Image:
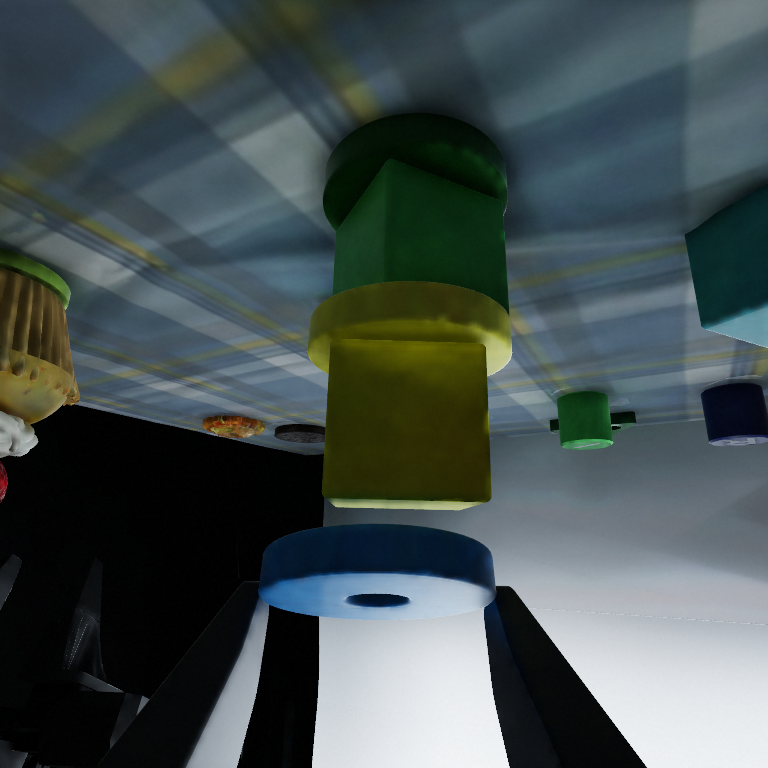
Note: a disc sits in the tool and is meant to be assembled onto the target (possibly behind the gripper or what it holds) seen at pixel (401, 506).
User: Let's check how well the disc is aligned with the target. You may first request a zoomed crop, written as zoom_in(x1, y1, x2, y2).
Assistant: zoom_in(230, 410, 580, 760)
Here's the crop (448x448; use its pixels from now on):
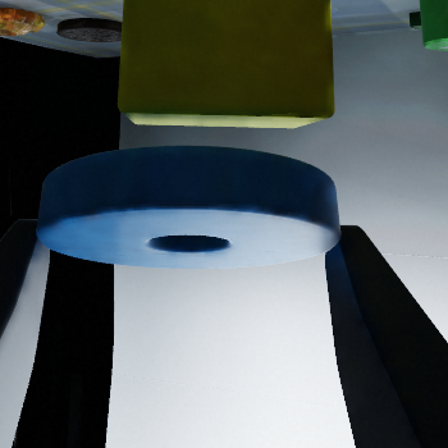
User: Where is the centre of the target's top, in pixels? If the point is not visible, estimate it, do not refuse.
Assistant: (219, 122)
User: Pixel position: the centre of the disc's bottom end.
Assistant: (189, 190)
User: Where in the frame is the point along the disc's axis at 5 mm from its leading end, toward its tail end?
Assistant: (188, 225)
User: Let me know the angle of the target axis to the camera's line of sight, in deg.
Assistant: 86°
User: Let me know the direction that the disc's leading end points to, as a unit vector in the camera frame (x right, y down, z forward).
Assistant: [0.01, -0.83, 0.55]
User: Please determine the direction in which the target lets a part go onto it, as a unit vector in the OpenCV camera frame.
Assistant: [0.02, -0.95, 0.30]
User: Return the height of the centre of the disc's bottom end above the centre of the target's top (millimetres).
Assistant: 10 mm
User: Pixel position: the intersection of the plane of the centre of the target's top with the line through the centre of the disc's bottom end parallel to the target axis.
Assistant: (190, 122)
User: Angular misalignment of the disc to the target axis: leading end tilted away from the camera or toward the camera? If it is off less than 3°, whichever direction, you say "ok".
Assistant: Away
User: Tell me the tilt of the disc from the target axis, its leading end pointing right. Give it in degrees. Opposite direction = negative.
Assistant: -1
